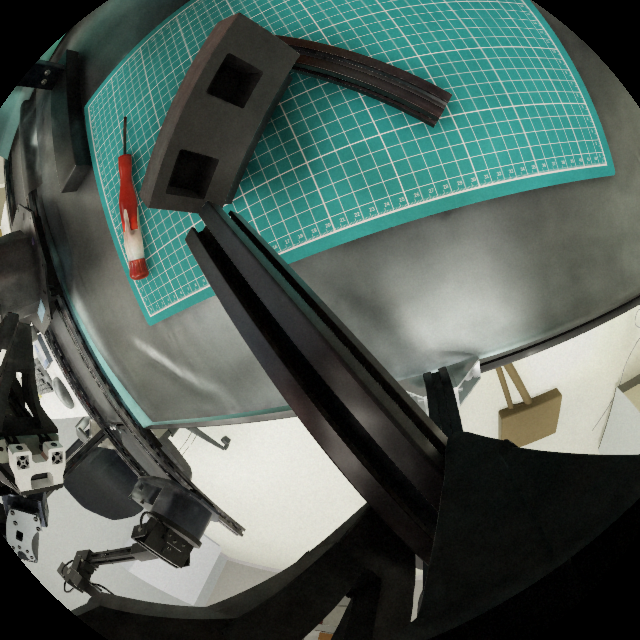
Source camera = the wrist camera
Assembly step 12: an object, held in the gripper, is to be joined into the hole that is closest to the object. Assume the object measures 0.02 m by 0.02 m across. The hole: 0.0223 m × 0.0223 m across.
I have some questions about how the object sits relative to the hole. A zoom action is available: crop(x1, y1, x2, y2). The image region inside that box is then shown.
crop(110, 110, 340, 340)
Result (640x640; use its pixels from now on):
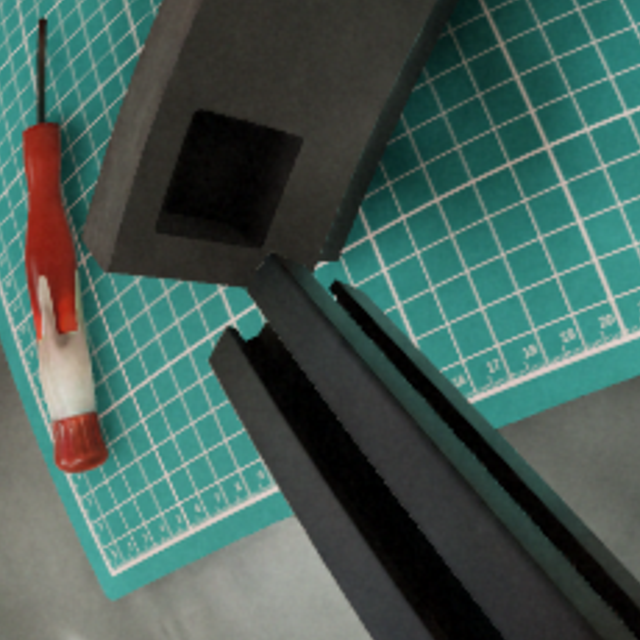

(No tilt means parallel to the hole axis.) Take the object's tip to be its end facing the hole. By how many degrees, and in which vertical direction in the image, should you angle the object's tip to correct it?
1.7° down

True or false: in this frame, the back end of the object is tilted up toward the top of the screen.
False

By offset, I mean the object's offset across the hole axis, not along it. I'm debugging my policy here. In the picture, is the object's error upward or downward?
Downward

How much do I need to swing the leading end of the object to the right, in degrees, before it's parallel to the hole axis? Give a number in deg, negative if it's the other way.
-6.2

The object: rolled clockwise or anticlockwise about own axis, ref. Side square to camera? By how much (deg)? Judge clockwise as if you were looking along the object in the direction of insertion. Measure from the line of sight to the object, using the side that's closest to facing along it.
27.2° anticlockwise

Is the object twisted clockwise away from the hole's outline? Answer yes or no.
Yes
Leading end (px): (287, 326)
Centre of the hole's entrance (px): (229, 182)
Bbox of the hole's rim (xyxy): [153, 107, 305, 249]
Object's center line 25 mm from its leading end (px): (351, 411)
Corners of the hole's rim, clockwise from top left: (195, 107), (305, 137), (261, 249), (153, 233)
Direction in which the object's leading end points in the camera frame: [-0.60, -0.68, 0.41]
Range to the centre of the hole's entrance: 13.7 cm
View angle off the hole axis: 25.5°
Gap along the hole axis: 26.8 mm
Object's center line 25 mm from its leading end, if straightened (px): (367, 398)
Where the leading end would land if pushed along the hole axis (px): (227, 272)
